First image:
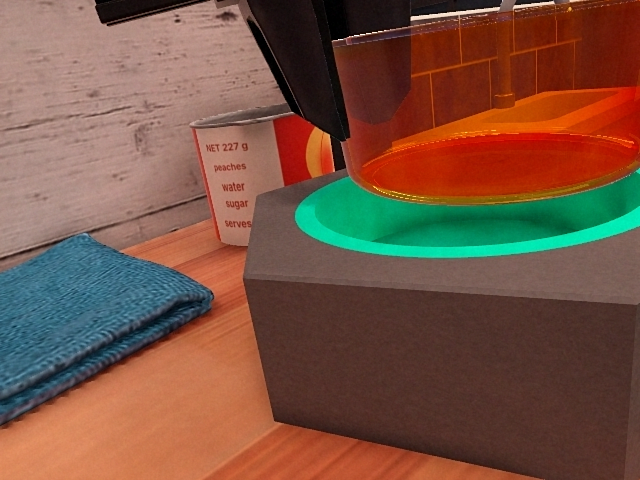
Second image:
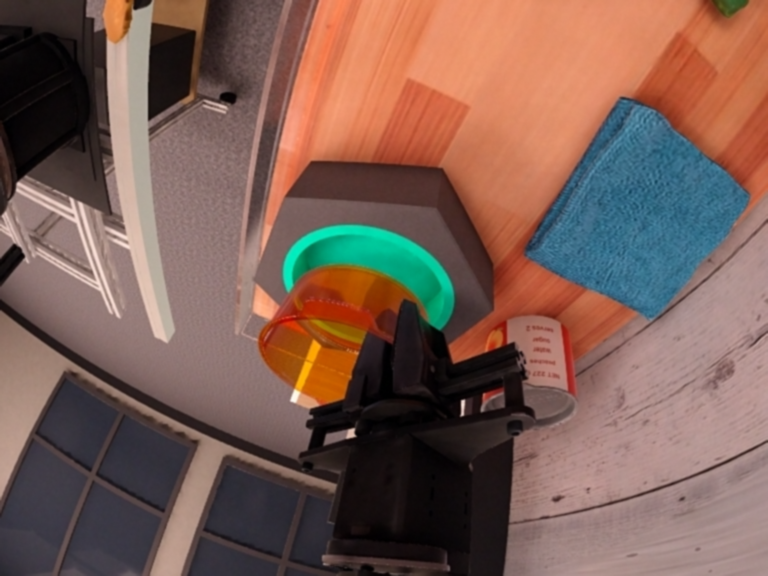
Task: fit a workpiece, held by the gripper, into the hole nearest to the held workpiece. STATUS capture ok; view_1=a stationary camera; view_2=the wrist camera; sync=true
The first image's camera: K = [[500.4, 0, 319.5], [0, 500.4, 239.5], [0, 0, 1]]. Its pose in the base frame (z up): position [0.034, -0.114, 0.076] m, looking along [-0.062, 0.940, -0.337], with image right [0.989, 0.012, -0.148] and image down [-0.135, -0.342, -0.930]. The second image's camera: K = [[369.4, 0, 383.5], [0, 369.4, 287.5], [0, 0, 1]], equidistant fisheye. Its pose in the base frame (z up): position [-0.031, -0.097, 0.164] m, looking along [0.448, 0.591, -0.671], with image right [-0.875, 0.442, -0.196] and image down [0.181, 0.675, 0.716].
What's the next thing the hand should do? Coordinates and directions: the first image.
Shift the workpiece 5.4 mm left and 10.9 mm closer to the camera. Then push it straight in.
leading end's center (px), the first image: (486, 166)
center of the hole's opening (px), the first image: (466, 189)
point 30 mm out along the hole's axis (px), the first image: (461, 73)
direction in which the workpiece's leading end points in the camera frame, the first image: [0.14, 0.93, 0.35]
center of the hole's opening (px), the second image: (365, 295)
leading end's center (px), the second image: (359, 313)
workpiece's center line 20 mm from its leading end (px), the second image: (349, 342)
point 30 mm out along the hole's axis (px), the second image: (351, 341)
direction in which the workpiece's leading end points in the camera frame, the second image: [0.21, -0.71, 0.68]
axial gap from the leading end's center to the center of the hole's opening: 3.2 mm
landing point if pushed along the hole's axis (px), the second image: (360, 309)
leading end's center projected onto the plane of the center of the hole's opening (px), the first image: (486, 177)
